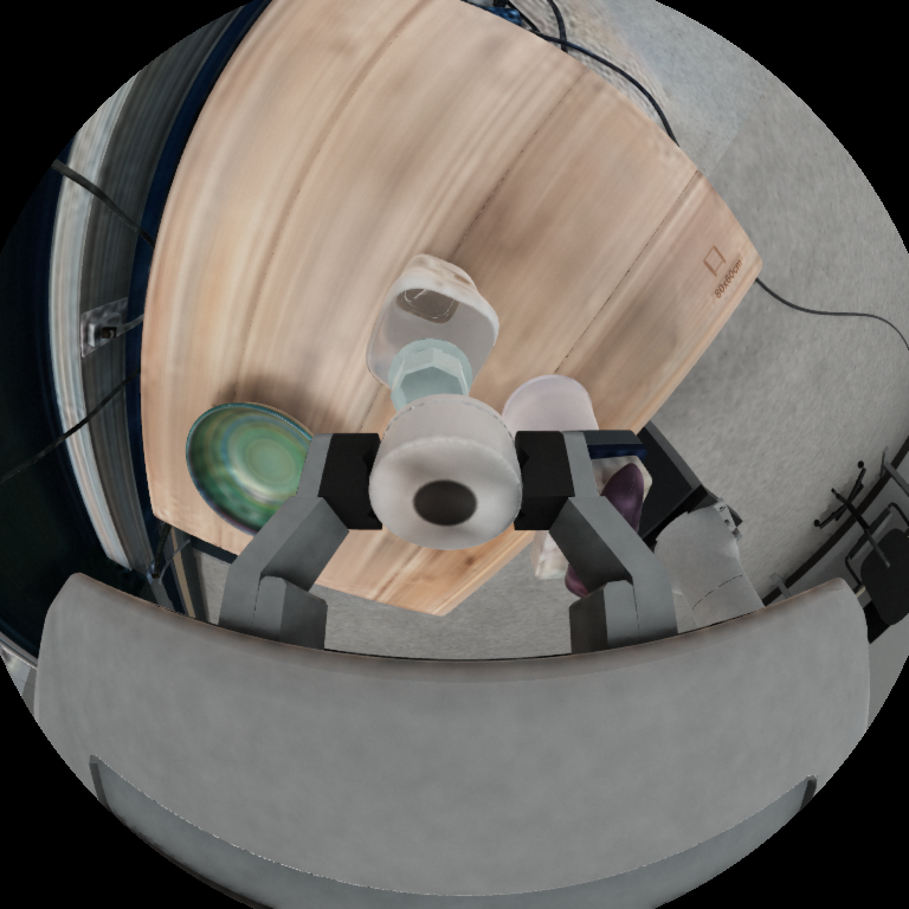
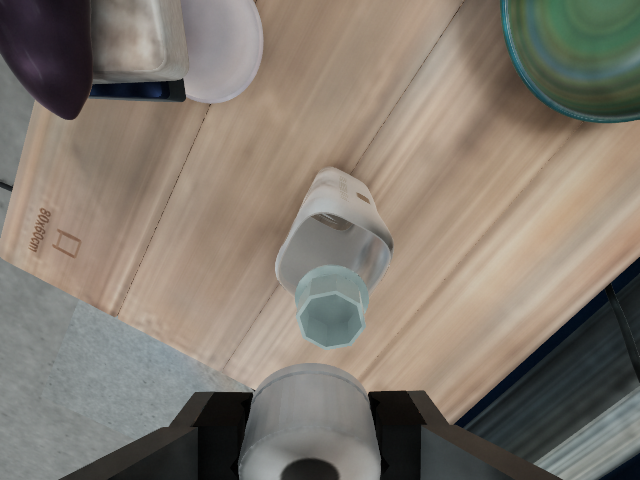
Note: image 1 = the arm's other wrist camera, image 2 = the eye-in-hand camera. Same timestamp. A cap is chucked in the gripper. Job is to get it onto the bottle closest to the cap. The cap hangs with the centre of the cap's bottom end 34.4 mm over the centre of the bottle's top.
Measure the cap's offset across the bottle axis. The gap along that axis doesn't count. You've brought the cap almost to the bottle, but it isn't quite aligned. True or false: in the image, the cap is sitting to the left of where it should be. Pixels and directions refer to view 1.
False
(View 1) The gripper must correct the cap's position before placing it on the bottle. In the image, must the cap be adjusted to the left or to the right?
To the left
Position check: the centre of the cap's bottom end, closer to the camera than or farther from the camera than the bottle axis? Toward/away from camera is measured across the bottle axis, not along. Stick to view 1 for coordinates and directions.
Closer
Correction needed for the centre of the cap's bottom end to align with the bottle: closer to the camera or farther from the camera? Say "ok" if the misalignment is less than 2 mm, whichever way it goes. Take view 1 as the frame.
Farther
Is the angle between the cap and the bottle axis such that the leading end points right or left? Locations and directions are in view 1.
Right
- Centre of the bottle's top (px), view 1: (430, 398)
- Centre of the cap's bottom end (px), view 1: (448, 452)
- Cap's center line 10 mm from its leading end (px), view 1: (446, 480)
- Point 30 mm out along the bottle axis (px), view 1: (429, 454)
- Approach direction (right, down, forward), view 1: [-0.06, -0.61, 0.79]
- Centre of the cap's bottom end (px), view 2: (310, 408)
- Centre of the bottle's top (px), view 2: (330, 321)
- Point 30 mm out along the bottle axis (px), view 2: (328, 385)
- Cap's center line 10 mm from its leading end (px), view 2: (310, 444)
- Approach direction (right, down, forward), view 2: [0.06, -0.34, 0.94]
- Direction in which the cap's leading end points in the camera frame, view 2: [-0.02, -0.35, 0.94]
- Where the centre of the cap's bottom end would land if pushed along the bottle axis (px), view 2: (318, 329)
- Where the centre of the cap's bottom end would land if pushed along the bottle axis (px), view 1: (443, 388)
